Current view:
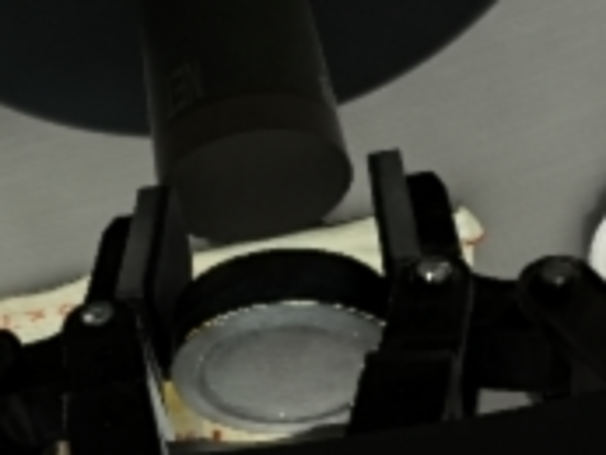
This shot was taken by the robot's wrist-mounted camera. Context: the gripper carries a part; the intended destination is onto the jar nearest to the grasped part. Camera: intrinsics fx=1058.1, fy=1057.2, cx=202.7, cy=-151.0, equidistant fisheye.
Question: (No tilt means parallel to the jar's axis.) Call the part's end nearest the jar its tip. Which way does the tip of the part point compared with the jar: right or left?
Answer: Right
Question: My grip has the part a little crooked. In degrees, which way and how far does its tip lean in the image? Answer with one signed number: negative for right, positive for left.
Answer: -5.9°
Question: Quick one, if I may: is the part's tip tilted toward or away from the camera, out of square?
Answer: Away
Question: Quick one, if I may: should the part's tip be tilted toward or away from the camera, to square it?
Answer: Toward
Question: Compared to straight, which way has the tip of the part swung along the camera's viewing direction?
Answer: Away from the camera
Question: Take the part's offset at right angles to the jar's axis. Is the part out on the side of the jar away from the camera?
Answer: No
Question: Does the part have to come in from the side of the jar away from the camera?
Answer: No
